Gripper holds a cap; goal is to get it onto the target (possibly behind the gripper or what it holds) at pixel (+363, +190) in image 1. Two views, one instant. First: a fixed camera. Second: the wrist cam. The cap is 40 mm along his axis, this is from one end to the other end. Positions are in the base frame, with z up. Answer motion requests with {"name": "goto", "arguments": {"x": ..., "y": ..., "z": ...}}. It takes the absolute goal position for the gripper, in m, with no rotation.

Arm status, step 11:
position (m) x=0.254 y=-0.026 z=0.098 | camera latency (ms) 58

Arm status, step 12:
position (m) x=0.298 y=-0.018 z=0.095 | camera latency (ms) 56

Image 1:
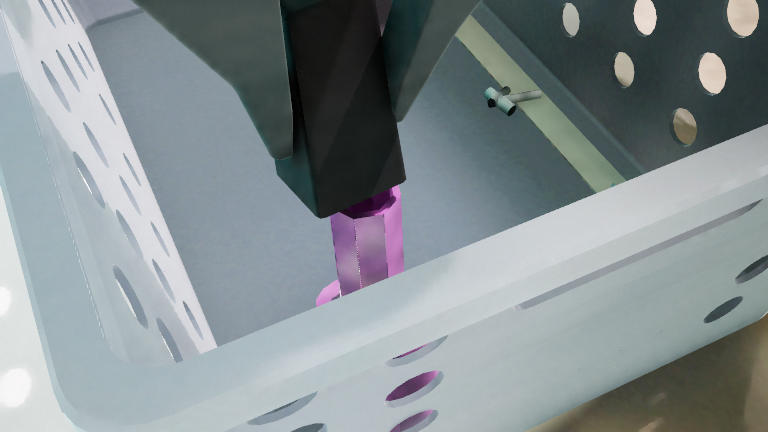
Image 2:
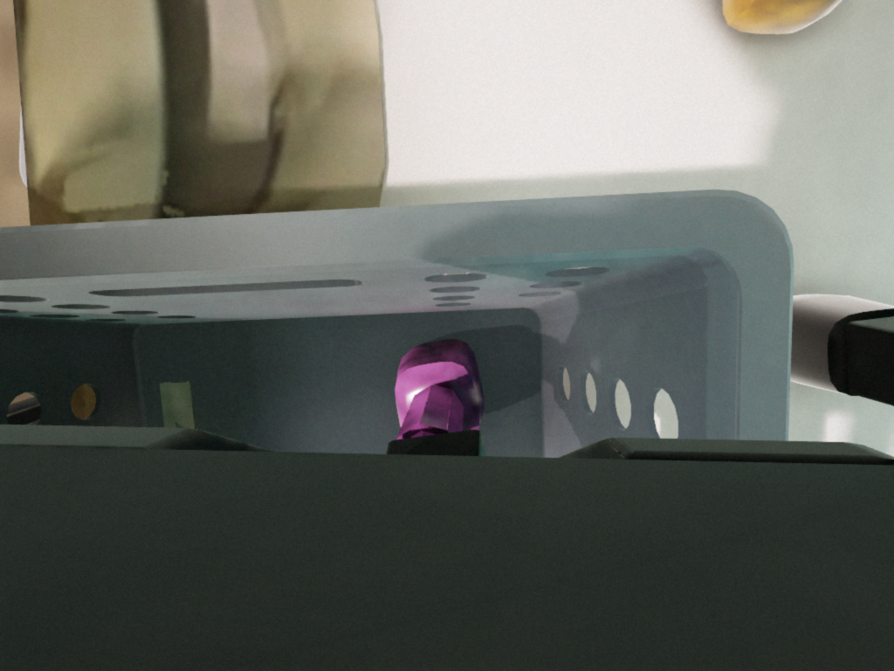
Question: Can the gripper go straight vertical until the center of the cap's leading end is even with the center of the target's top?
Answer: {"name": "goto", "arguments": {"x": 0.298, "y": -0.018, "z": 0.092}}
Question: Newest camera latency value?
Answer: 56 ms
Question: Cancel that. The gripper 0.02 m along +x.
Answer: {"name": "goto", "arguments": {"x": 0.318, "y": -0.018, "z": 0.095}}
